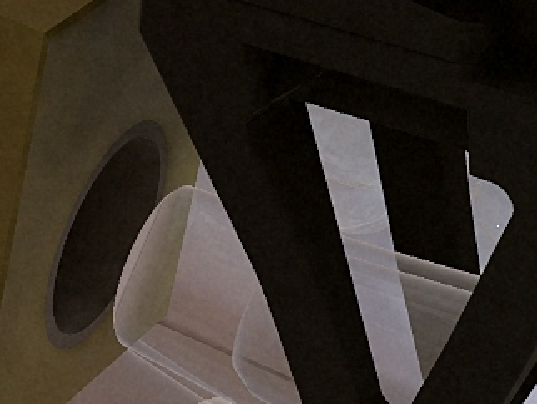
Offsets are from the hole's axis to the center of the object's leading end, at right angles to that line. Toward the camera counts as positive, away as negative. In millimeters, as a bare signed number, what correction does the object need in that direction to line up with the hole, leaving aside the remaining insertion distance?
3

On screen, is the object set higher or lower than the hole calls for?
lower

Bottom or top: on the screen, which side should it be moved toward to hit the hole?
top

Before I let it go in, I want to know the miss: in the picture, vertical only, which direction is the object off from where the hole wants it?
Down
